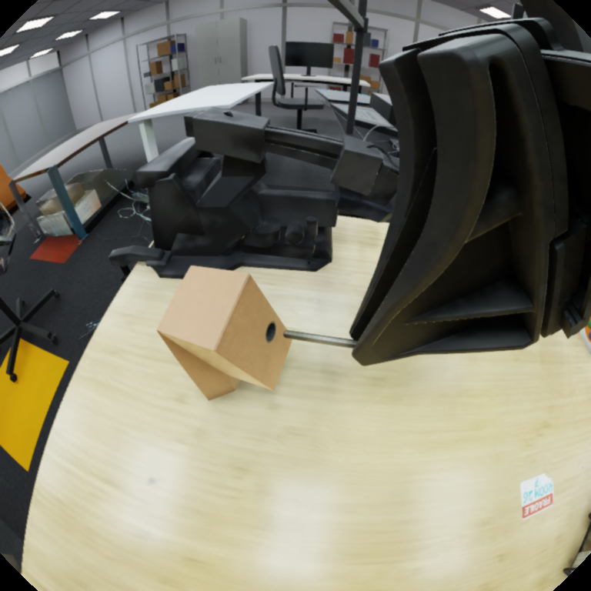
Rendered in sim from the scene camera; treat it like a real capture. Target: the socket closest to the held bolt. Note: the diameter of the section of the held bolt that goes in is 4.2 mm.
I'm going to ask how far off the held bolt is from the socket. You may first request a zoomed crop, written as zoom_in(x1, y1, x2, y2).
zoom_in(260, 280, 360, 380)
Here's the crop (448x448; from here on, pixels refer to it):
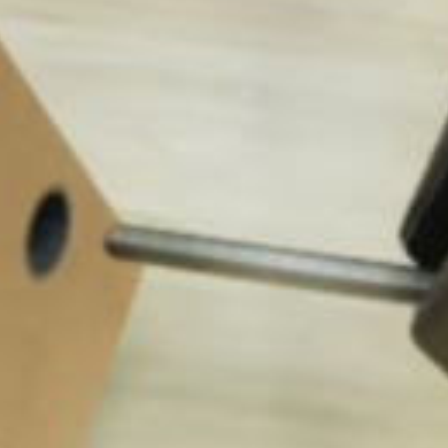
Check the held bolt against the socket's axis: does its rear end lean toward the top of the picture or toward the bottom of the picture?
Up
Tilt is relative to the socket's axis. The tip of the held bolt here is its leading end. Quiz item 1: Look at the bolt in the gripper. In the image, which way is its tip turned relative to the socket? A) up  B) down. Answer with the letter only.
B
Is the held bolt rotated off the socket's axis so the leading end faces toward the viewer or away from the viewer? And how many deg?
Away, 3°
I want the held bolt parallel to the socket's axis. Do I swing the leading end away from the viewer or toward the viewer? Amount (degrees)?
Toward, 3°
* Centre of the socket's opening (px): (48, 232)
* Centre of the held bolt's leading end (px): (110, 240)
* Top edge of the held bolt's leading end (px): (113, 222)
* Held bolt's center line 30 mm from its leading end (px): (356, 277)
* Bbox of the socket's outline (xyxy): [28, 191, 68, 273]
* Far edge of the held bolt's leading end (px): (117, 241)
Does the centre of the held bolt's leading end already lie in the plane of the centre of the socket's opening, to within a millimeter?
No
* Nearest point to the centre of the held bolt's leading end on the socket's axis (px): (109, 246)
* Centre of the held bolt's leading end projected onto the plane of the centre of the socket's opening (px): (49, 226)
